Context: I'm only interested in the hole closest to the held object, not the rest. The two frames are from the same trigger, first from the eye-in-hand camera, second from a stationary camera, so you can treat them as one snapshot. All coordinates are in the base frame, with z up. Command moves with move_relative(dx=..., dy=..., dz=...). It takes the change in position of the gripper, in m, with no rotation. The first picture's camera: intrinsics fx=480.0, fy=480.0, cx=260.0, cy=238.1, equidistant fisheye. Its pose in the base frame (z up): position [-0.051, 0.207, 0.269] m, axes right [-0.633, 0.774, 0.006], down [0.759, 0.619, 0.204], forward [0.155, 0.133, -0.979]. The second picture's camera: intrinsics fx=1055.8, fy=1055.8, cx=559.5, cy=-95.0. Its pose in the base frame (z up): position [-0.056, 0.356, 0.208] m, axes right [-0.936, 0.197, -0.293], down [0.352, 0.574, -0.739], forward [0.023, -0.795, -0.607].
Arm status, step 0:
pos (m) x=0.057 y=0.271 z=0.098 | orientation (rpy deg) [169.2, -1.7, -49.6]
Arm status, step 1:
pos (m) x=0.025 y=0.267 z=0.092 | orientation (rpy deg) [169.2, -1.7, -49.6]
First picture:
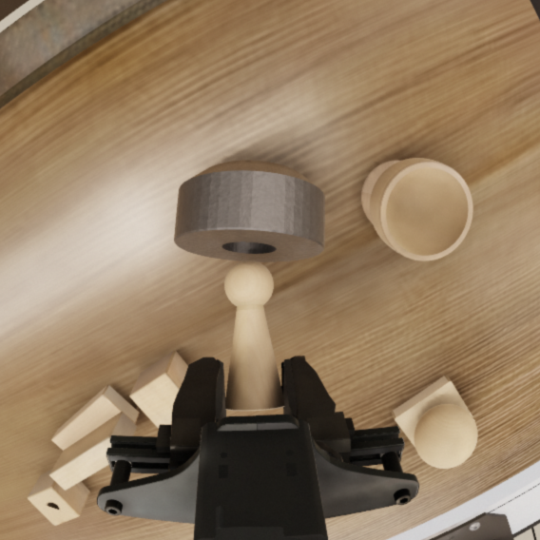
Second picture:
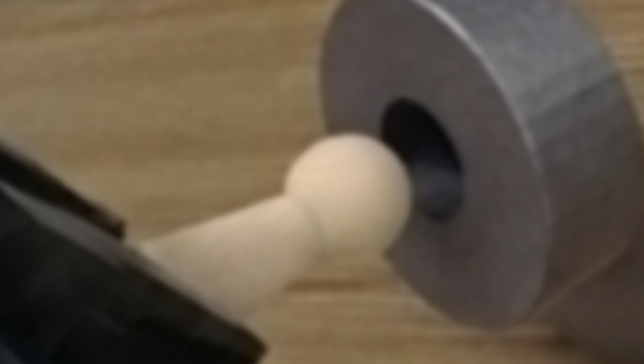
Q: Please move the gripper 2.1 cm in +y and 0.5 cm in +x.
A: move_relative(dx=0.005, dy=0.021, dz=0.000)
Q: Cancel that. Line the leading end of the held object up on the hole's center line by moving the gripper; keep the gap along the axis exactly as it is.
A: move_relative(dx=0.000, dy=0.000, dz=-0.001)
